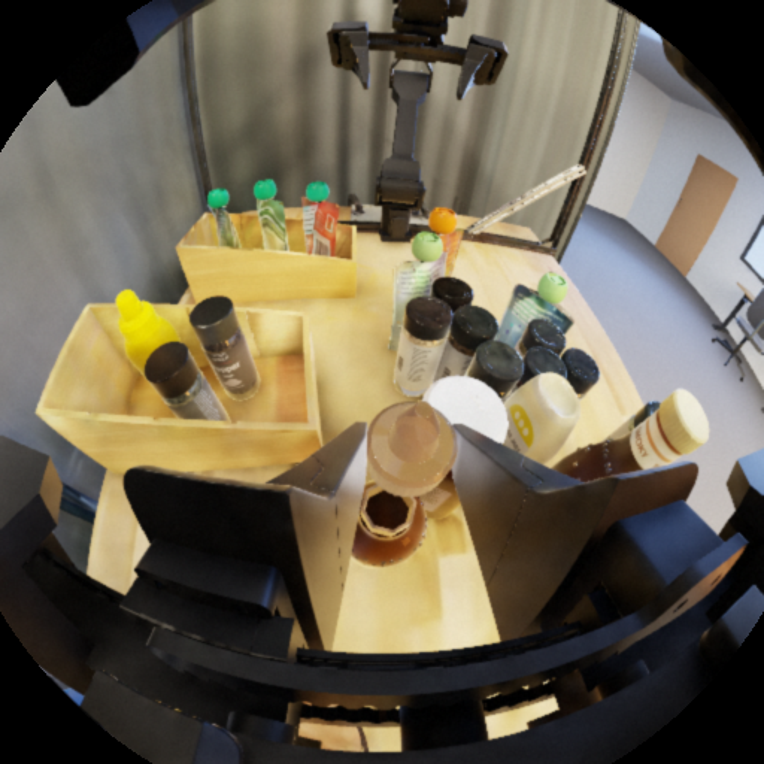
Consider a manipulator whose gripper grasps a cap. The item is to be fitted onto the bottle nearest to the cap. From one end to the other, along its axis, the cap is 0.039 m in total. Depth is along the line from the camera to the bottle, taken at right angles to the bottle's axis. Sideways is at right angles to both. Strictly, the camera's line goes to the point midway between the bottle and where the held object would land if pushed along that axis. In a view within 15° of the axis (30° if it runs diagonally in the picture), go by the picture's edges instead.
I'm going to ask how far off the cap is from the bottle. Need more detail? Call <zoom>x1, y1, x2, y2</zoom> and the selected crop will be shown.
<zoom>320, 350, 540, 570</zoom>
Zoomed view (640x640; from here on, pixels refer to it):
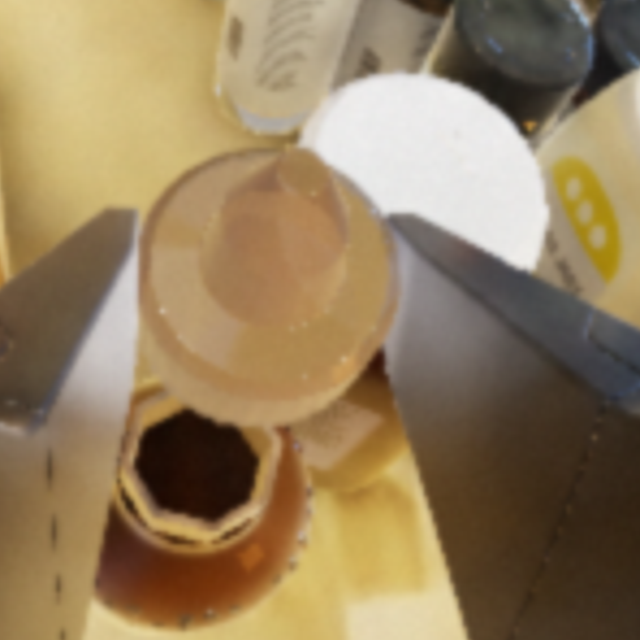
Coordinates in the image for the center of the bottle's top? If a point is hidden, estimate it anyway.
[202, 452]
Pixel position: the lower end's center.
[254, 310]
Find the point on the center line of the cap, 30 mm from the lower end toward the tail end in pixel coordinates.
[288, 212]
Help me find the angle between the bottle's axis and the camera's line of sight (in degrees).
14.1°
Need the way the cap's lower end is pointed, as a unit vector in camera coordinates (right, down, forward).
[-0.03, 0.53, 0.85]
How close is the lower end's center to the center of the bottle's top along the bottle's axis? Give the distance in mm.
Unclear from nearly end-on: about 22 to 37 mm. A look from the side would help.
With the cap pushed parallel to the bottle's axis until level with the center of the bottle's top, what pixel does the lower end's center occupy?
[225, 383]
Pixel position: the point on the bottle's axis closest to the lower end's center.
[227, 395]
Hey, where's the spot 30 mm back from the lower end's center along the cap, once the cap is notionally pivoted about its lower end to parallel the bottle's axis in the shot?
[299, 193]
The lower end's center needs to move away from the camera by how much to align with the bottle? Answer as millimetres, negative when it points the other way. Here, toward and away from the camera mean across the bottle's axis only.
-11.8
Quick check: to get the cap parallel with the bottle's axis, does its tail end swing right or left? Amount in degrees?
Right, 0.5°
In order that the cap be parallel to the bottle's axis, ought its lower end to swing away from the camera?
No
